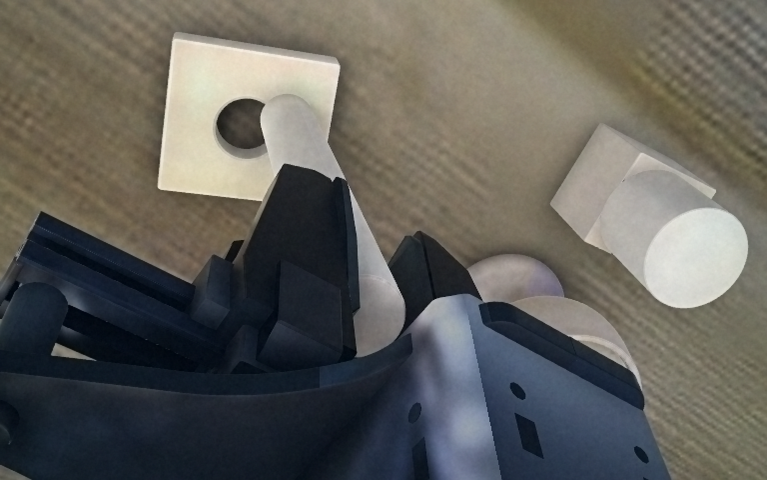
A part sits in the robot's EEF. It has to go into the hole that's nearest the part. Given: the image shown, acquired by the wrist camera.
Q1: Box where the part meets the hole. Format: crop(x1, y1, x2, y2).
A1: crop(140, 40, 380, 280)
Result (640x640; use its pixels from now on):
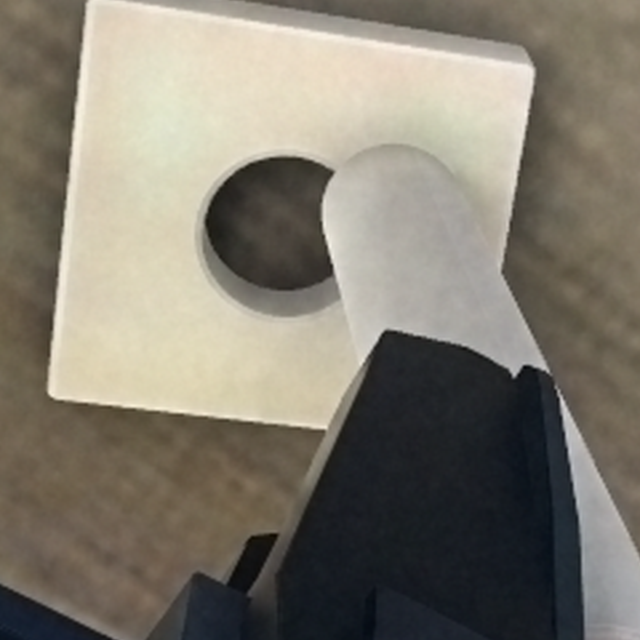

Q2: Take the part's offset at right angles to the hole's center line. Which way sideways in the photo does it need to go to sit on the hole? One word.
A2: left

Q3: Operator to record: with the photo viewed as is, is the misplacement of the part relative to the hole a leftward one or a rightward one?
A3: Rightward

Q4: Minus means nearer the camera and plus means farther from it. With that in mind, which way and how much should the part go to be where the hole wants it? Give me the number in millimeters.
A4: +1.3 mm

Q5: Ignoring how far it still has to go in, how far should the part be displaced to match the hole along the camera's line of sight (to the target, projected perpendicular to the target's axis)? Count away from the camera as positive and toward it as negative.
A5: +1.3 mm

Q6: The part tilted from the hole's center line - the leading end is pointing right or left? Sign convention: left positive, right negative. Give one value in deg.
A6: 1
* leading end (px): [393, 212]
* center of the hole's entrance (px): [286, 238]
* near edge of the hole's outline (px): [272, 157]
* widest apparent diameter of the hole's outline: 167 px
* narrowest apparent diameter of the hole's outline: 159 px
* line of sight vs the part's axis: 16°
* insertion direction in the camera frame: [-0.17, -0.40, 0.90]
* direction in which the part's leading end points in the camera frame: [-0.18, -0.39, 0.90]
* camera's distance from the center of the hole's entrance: 25.0 cm
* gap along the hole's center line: 1.0 mm
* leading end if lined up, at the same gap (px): [286, 240]
